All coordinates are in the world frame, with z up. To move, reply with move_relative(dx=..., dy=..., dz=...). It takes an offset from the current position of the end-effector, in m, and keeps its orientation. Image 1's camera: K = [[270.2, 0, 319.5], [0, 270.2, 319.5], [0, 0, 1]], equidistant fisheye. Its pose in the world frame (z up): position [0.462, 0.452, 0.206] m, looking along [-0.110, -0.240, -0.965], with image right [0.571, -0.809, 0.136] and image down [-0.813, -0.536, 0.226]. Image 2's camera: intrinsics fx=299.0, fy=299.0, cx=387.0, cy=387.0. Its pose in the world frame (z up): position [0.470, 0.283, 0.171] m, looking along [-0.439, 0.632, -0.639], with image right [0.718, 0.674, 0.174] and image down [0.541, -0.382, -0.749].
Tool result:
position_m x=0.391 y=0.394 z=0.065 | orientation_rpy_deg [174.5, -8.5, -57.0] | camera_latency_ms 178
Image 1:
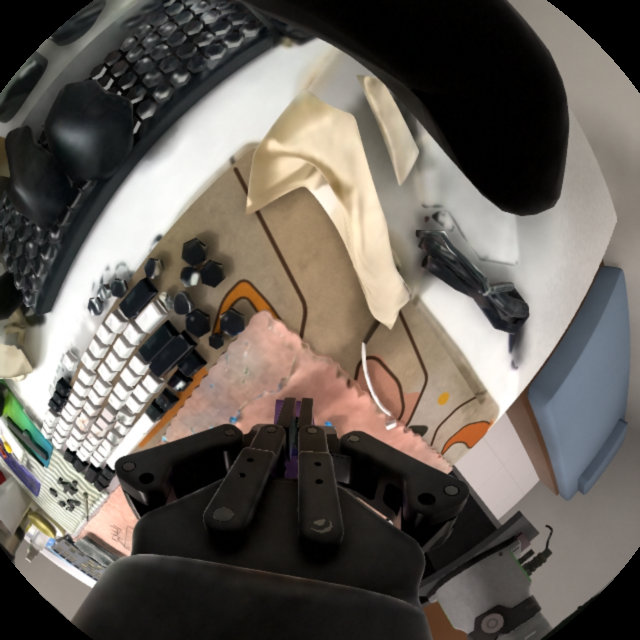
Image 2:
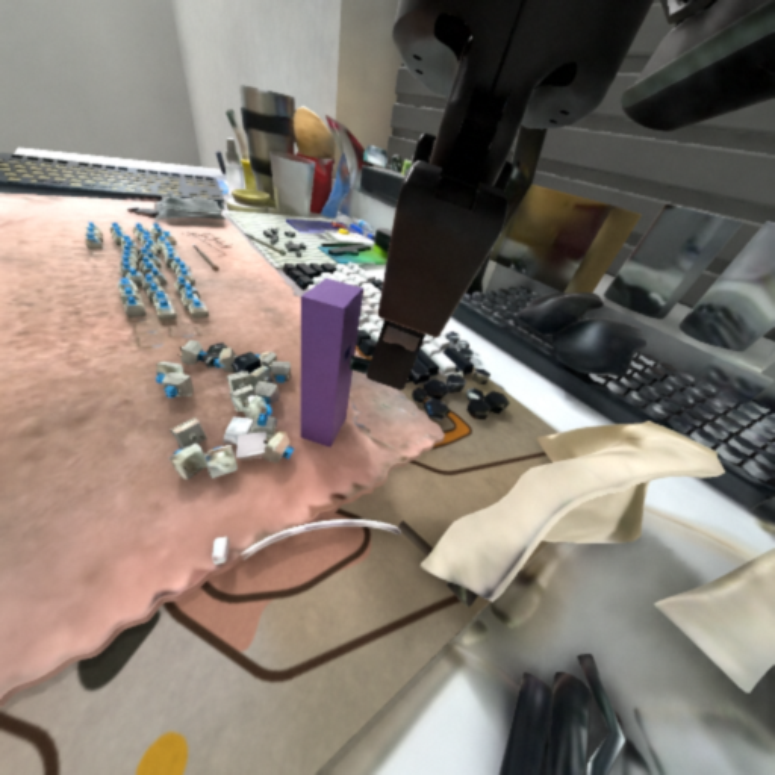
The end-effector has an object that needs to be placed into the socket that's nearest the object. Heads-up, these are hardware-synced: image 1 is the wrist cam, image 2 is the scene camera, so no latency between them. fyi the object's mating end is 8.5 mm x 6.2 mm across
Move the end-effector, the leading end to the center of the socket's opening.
move_relative(dx=-0.001, dy=-0.001, dz=0.005)
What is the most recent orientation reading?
[174.5, -8.5, -57.0]
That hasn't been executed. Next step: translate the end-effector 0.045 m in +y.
move_relative(dx=0.000, dy=0.045, dz=0.000)
